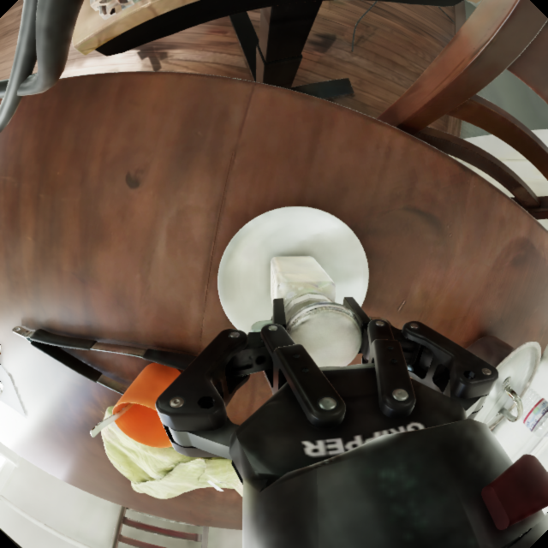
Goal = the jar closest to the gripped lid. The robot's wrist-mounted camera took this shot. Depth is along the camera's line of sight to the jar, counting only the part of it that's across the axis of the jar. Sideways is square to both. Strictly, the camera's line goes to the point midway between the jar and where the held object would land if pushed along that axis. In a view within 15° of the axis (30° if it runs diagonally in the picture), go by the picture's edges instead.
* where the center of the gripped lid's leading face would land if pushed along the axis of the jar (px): [315, 321]
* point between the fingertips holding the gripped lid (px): [312, 309]
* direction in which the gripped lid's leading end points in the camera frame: [0.00, -0.32, 0.95]
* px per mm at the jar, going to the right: 1.6
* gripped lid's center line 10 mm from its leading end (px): [324, 346]

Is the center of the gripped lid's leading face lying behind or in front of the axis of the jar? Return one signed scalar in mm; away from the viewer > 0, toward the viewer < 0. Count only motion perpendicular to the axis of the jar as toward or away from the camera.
-1.6

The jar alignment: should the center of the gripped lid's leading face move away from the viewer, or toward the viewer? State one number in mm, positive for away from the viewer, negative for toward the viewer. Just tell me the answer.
+1.6
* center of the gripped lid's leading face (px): [321, 336]
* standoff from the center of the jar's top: 17.4 mm
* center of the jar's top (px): [311, 325]
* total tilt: 3.4°
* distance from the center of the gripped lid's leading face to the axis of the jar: 3.4 mm
